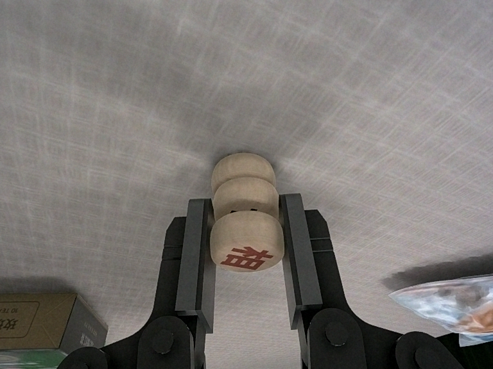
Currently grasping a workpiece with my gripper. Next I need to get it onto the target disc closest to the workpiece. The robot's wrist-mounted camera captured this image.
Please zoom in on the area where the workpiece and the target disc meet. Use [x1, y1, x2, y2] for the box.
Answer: [150, 150, 290, 290]
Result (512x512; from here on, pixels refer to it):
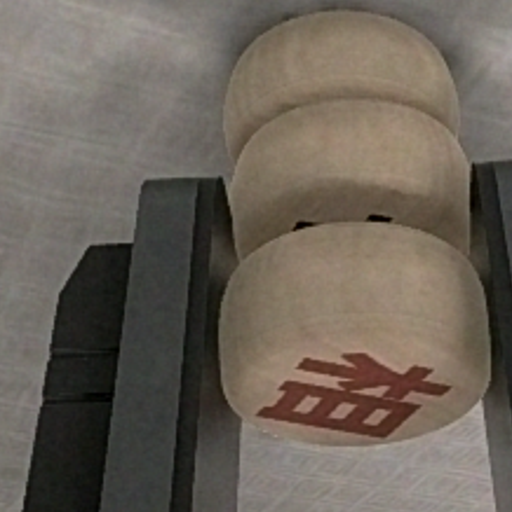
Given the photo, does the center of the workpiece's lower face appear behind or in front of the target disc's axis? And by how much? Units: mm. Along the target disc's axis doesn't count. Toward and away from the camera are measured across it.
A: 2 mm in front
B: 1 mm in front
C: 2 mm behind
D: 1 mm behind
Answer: A
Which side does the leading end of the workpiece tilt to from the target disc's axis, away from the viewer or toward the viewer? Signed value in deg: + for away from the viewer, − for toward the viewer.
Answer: 1.0
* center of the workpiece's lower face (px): x=352, y=288
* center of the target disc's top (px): x=354, y=254
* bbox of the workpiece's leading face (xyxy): [224, 214, 479, 350]
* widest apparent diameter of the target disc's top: 238 px
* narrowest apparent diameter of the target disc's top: 129 px
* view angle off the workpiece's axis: 58.0°
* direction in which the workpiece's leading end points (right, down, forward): [-0.04, -0.76, 0.64]
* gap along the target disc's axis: 5 mm
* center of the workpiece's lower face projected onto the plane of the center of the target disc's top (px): x=350, y=240
